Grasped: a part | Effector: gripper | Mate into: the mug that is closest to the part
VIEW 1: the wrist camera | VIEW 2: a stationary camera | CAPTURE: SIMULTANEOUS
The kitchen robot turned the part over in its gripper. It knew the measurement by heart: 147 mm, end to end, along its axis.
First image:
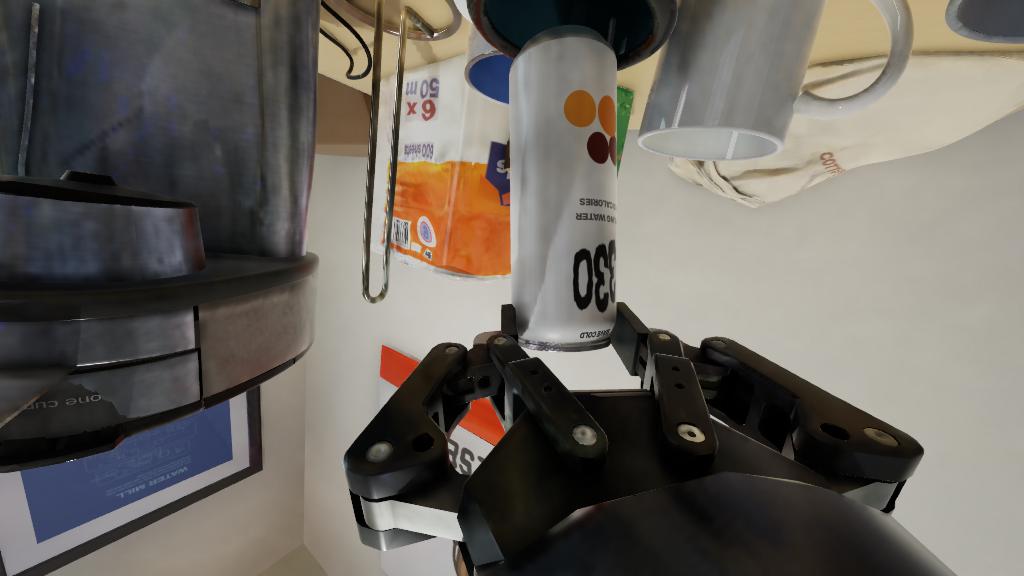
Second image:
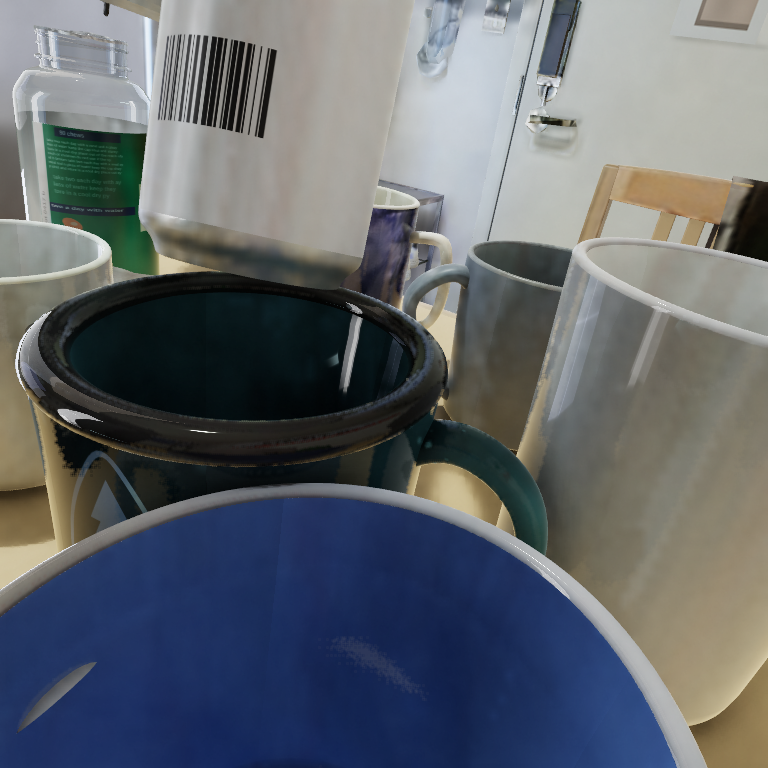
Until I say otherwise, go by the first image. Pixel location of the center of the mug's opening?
(565, 30)
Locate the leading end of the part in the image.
(561, 58)
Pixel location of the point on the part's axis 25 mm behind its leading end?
(562, 107)
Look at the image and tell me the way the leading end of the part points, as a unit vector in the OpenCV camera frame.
[-0.02, -1.00, -0.02]
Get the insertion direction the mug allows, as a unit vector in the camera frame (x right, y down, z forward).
[0.15, -0.96, -0.22]
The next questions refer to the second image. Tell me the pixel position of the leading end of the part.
(250, 270)
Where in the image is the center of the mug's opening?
(250, 330)
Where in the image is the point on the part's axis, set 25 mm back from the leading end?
(267, 167)
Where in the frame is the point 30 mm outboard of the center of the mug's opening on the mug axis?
(256, 212)
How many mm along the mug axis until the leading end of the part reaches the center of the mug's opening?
15 mm
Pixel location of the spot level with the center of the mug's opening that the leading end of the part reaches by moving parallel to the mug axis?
(247, 324)
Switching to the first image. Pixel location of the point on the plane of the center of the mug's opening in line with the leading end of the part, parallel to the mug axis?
(566, 26)
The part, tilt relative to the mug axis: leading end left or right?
Left
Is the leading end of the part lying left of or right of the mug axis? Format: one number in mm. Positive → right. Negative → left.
1
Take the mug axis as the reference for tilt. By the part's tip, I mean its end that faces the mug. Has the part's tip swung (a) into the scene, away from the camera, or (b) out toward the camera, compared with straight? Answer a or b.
a
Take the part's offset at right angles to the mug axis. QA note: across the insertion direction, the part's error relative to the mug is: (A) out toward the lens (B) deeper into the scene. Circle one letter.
A
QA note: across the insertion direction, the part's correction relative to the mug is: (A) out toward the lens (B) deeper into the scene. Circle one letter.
B
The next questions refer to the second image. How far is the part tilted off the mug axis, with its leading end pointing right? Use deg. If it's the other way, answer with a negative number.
-6.5
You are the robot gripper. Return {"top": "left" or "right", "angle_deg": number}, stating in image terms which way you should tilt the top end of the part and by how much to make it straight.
{"top": "left", "angle_deg": 6.5}
